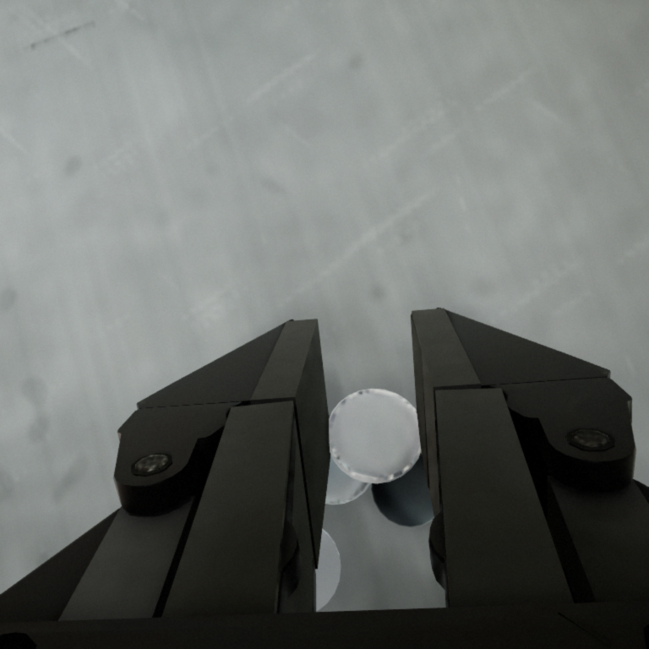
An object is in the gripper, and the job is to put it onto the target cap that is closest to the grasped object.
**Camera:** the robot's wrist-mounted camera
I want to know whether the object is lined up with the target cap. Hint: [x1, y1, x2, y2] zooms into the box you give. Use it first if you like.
[240, 290, 540, 590]
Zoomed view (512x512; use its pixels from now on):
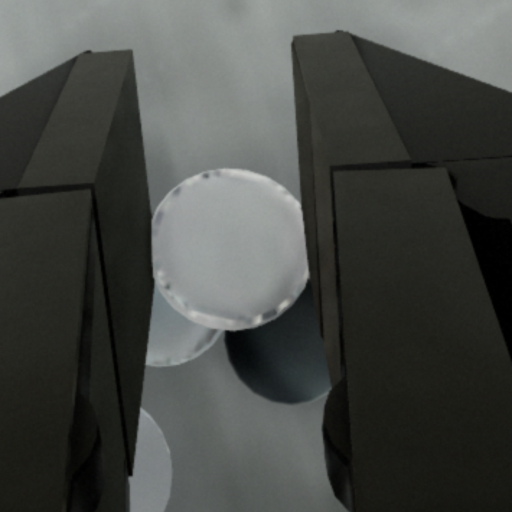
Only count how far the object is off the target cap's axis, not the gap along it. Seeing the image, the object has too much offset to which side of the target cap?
The right
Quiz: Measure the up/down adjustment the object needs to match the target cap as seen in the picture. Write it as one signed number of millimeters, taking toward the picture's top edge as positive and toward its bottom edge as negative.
-5.3 mm
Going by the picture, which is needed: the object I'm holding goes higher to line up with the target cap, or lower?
lower
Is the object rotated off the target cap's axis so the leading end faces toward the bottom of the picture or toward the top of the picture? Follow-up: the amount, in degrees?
Down, 23°
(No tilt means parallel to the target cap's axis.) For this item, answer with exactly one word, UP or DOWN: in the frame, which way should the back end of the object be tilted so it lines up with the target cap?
DOWN
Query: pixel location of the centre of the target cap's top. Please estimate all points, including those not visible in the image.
[157, 289]
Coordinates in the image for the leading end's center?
[229, 249]
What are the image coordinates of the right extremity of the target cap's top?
[234, 290]
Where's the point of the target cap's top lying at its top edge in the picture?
[157, 212]
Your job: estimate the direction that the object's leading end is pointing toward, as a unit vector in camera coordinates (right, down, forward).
[0.08, 0.54, 0.84]
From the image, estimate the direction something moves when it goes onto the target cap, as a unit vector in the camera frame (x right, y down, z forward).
[0.15, 0.16, 0.98]
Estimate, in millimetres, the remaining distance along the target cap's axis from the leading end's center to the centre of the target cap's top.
Hard to tell when looking along the axis: roughly 7 to 21 mm. A look from the side would settle it.
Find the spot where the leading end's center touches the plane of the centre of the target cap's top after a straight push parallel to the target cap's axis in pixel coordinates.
[234, 247]
